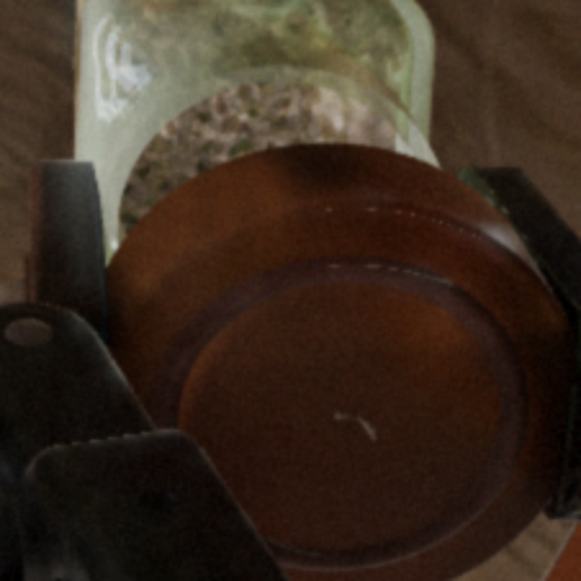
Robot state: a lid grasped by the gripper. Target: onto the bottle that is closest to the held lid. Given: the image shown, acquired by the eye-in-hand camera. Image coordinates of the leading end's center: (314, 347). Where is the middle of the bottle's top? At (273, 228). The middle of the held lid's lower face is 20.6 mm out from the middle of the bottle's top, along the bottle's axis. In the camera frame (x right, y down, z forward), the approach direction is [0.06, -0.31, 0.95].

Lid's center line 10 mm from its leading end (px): (333, 407)
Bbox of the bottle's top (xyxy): [102, 66, 449, 380]
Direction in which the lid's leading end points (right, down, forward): [0.03, -0.37, 0.93]
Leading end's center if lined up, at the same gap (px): (300, 316)
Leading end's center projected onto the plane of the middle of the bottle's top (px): (285, 256)
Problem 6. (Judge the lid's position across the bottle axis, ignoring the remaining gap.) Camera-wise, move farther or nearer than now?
Nearer
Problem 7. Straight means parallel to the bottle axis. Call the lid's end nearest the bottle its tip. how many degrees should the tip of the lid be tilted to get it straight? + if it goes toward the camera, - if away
-4°
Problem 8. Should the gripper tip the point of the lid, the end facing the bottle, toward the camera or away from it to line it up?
Away from it
